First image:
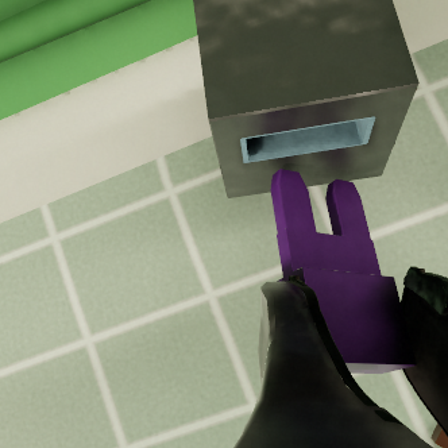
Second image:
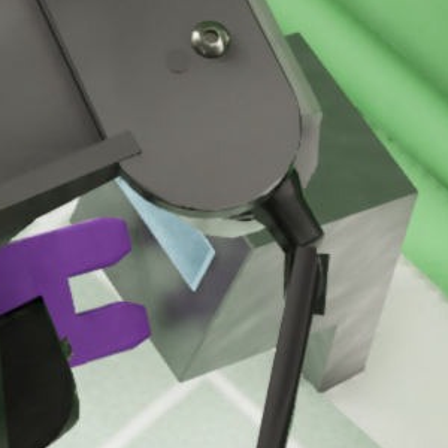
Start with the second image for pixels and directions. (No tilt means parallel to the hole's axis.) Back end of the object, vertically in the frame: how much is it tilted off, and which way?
2°, up
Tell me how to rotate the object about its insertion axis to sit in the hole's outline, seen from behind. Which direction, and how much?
Counterclockwise, 35 degrees
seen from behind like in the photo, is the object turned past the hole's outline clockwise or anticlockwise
clockwise
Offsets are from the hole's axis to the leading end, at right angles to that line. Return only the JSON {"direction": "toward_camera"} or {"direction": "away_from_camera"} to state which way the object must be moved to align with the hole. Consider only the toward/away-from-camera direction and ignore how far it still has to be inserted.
{"direction": "toward_camera"}
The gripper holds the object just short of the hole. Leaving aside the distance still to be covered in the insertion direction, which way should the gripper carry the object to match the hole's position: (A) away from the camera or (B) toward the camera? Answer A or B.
B
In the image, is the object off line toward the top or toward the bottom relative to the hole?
Toward the bottom
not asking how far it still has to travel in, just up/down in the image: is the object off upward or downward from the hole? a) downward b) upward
a
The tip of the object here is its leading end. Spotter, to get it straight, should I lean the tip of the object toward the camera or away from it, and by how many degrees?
Toward the camera, 3°
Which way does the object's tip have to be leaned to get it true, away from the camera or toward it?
Toward
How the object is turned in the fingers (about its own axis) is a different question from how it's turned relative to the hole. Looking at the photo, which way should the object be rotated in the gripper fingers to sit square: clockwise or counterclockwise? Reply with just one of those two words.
counterclockwise
